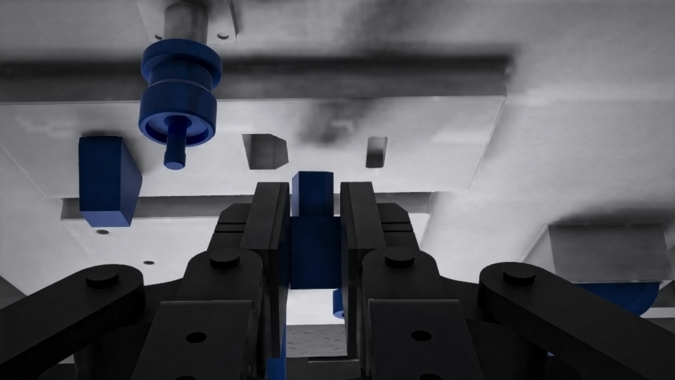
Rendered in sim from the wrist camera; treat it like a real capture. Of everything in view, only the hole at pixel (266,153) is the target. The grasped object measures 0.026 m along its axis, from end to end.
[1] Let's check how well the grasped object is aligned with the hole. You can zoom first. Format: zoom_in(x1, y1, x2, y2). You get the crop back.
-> zoom_in(120, 30, 440, 350)
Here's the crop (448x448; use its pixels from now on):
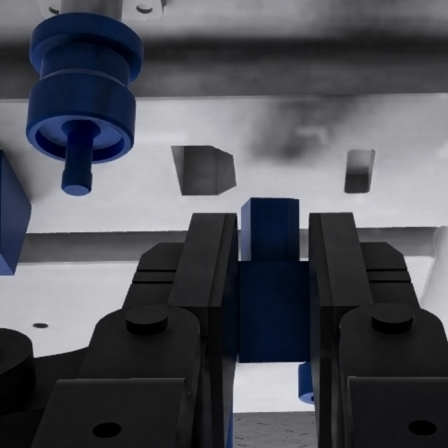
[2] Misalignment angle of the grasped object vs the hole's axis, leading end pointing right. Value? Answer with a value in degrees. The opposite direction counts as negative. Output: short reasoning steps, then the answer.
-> Leading end at (269, 203)
20 mm back along its center line: (270, 323)
If it were straight, that would be at (270, 316)
The difference has a component of 1.2 px right
At about 6.2 px/mm, that's 1.2 / 6.2 = 0.2 mm
Its rear end leans asin(0.2 / 20) = 1° that way, so its leading end points left
Answer: -1
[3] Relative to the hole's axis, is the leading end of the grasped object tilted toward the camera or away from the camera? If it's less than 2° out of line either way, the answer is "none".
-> Toward
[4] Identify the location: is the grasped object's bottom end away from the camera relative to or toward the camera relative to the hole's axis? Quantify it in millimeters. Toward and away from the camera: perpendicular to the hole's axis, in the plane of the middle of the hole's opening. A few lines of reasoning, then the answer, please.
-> Leading end at (269, 203), hole at (204, 172)
Gap along the axis ≈ 8.9 mm
Pushed straight in, it lands at (269, 156)
Its miss has a component of 17.1 px toward the camera
Scale that way ≈ 2.73 px/mm
Offset = 17.1 / 2.73 = 6.3 mm
Answer: Toward, 6.3 mm
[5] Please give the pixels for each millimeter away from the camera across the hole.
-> 2.7
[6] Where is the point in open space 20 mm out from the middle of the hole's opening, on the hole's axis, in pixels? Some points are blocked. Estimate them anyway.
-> (202, 279)
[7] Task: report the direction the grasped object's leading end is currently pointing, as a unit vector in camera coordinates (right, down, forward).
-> [-0.01, -1.00, 0.08]
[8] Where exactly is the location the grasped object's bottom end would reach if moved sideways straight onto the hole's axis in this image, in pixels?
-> (203, 218)
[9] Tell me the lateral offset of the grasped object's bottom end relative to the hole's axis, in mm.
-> 12.7 mm
